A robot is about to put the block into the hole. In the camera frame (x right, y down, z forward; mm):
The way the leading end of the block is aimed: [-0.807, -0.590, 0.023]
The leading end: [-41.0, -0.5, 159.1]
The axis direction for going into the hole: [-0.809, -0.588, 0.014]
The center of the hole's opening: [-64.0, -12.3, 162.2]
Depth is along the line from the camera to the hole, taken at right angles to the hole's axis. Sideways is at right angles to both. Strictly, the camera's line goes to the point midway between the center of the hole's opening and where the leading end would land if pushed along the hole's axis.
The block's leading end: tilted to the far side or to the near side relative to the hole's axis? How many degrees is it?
Far side, 0.4°

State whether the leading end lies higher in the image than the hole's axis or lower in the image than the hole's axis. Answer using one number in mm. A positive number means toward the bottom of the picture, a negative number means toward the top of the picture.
-3.4

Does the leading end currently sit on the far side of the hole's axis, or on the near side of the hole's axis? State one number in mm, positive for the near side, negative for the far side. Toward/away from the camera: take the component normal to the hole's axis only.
3.4

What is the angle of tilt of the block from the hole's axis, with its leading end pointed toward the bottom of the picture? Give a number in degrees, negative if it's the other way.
-0.2
